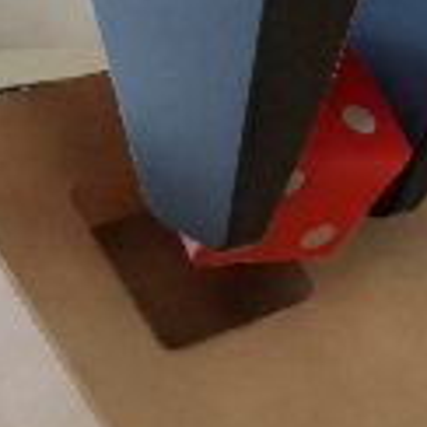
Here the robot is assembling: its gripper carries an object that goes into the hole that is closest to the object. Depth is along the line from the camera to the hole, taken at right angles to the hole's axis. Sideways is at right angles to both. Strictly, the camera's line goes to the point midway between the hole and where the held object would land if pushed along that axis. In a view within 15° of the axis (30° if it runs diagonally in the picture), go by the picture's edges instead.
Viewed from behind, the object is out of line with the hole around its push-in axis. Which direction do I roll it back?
Counterclockwise
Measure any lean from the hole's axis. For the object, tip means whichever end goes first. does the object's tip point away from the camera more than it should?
no
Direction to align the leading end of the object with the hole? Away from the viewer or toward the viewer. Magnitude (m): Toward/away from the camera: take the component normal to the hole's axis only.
toward, 0.0048 m
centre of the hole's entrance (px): [195, 243]
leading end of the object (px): [234, 199]
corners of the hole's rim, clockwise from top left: [58, 189], [221, 142], [324, 294], [166, 354]
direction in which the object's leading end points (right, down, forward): [-0.45, 0.53, 0.72]
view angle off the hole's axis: 44°
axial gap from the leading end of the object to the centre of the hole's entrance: 0.0024 m
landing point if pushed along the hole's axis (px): [222, 215]
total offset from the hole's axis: 0.0048 m
